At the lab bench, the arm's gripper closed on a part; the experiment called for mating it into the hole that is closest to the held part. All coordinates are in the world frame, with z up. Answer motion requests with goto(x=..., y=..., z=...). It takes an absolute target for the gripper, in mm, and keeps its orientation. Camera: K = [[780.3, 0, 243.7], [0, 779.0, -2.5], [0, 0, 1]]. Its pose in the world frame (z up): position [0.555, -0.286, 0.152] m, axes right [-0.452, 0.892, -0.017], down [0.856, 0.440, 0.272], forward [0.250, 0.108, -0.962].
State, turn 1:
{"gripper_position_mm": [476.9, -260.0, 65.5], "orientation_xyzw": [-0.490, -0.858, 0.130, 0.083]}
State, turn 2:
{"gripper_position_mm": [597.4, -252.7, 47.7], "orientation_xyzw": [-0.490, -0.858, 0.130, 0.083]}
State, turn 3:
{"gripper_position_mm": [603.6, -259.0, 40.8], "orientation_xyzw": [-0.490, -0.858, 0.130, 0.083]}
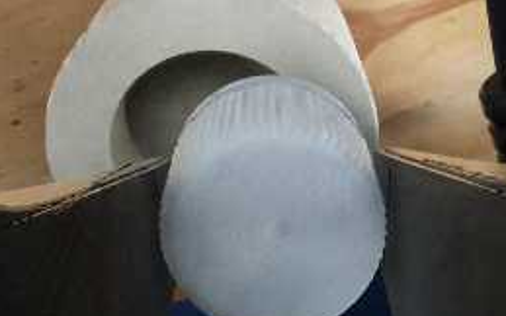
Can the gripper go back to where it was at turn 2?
goto(x=597.4, y=-252.7, z=47.7)
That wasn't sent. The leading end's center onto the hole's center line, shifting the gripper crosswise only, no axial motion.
goto(x=605.7, y=-269.1, z=40.8)
